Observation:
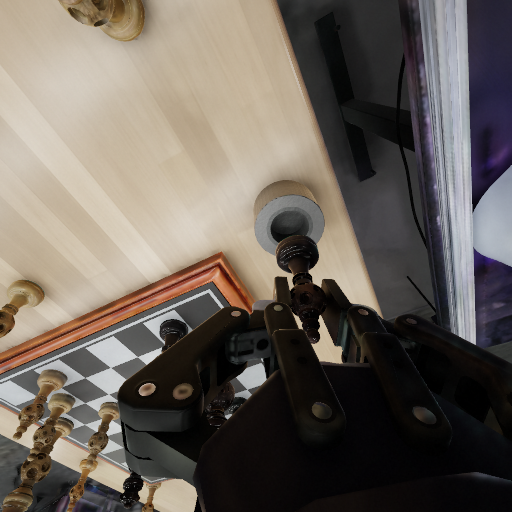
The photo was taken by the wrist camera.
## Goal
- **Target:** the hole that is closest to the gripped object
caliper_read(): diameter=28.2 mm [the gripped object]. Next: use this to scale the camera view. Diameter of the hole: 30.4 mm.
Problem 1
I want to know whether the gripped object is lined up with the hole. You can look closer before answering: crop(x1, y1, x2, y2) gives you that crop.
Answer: crop(220, 160, 420, 360)
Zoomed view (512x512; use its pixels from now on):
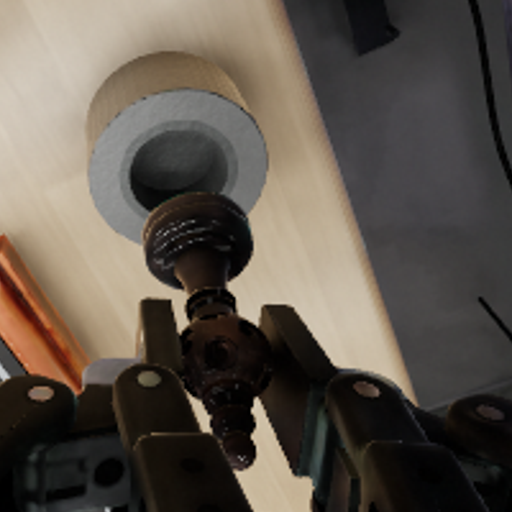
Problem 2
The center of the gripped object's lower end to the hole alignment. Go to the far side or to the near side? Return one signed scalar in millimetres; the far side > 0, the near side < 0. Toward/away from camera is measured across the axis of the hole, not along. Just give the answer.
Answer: 2.1
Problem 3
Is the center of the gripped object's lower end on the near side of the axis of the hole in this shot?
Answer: Yes
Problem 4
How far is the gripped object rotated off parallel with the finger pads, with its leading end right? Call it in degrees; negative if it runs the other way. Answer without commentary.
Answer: -2.5
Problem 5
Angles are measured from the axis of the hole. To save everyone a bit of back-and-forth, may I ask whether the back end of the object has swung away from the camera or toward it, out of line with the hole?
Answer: Away
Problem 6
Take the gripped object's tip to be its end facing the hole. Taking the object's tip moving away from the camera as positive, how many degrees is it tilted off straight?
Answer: -8.8°
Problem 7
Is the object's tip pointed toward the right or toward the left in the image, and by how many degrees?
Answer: Toward the right, 3.4°
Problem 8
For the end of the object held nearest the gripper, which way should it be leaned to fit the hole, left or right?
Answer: right
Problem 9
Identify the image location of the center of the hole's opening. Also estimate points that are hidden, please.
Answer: (178, 175)
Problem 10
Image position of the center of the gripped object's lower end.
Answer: (194, 231)
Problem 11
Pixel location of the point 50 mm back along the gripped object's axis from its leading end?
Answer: (225, 386)
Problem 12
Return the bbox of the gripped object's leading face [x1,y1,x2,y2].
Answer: [141, 189, 247, 269]
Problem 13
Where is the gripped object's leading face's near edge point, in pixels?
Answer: (182, 191)
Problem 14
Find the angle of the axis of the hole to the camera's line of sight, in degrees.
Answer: 28.4°
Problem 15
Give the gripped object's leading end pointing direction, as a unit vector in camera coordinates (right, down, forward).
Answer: [-0.03, -0.67, 0.74]
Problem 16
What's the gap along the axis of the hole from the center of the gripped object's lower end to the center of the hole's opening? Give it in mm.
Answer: 36.2 mm
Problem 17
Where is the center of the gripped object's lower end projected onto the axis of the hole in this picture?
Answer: (196, 237)
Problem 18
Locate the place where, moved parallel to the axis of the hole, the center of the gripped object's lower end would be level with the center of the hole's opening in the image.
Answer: (176, 169)
